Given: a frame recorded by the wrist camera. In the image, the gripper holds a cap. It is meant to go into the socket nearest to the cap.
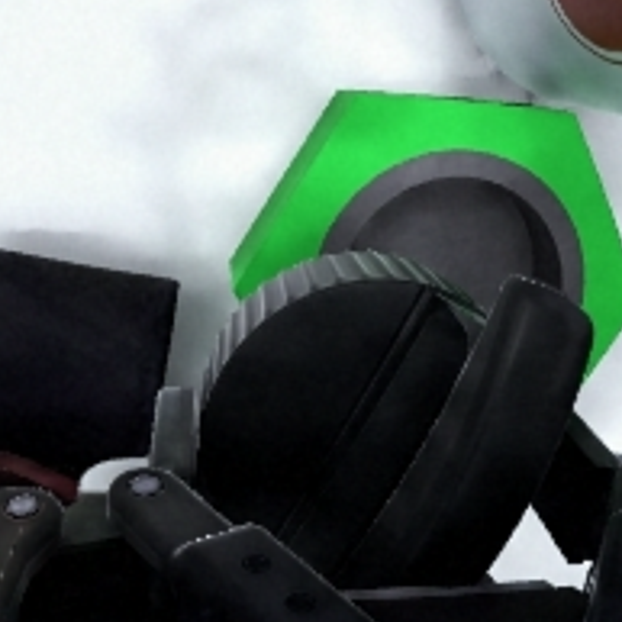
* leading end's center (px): (353, 396)
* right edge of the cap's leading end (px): (494, 394)
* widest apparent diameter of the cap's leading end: 298 px
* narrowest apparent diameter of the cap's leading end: 266 px
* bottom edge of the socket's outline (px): (442, 404)
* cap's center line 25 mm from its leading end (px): (374, 450)
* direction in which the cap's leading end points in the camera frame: [0.00, -0.39, 0.92]
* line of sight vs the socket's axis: 25°
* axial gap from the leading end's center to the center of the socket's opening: 52.8 mm
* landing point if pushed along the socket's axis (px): (321, 320)

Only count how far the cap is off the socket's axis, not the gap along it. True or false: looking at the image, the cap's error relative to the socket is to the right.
False

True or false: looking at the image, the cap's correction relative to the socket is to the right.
True

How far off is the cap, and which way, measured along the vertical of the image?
8.0 mm toward the bottom

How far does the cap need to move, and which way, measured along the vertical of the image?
8.0 mm toward the top

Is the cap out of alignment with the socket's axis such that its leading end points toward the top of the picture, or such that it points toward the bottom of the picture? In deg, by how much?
up, 1°
